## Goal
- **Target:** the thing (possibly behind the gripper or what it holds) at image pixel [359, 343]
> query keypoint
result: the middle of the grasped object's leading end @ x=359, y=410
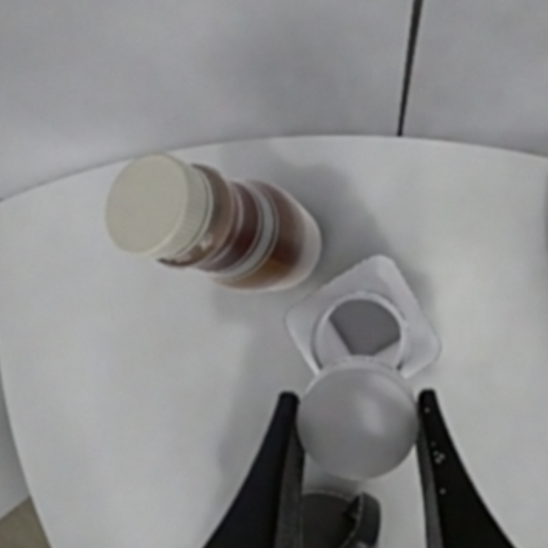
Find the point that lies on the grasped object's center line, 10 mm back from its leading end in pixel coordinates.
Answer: x=358, y=420
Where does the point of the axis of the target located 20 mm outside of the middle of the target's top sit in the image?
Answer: x=356, y=352
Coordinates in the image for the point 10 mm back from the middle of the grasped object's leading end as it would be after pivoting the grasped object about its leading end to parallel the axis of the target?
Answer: x=358, y=419
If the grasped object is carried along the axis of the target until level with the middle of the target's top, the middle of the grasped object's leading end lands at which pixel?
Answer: x=360, y=406
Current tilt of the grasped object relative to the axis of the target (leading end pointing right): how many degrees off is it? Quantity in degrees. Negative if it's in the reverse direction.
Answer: 0.3
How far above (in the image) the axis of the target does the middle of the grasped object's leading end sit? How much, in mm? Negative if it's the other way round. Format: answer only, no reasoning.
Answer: -24
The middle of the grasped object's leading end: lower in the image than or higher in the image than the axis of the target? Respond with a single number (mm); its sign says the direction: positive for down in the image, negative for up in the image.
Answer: 24
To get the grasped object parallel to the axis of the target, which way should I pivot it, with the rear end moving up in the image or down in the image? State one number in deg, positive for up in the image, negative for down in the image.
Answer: 1.4
